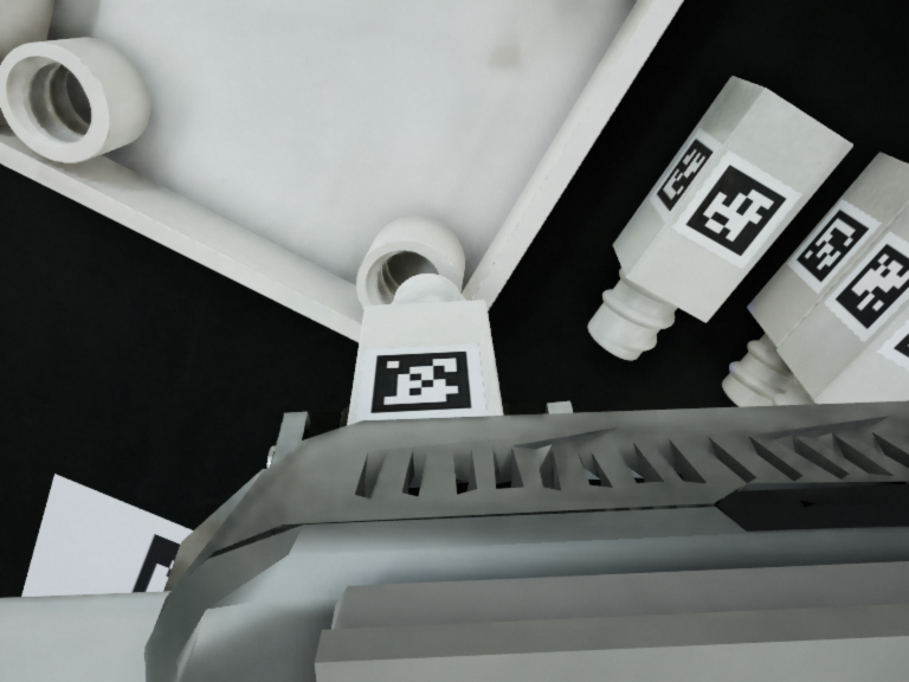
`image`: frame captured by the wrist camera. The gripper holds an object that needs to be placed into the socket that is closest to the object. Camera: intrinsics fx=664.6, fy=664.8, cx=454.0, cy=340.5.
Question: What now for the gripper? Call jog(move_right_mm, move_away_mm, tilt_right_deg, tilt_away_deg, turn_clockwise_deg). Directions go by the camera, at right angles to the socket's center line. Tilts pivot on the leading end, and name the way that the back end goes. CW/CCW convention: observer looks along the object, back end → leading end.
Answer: jog(-7.9, 3.0, -8, -4, 0)

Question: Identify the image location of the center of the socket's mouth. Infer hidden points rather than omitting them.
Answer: (405, 286)

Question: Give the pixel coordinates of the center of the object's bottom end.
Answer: (428, 302)

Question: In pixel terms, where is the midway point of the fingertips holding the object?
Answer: (429, 428)

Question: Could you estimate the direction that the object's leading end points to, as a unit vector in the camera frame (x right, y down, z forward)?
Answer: [-0.04, -0.55, 0.83]

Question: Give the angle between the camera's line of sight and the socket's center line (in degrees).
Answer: 24 degrees

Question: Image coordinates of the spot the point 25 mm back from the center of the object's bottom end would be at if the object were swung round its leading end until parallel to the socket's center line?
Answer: (417, 342)

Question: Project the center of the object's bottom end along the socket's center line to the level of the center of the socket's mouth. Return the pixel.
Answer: (432, 286)
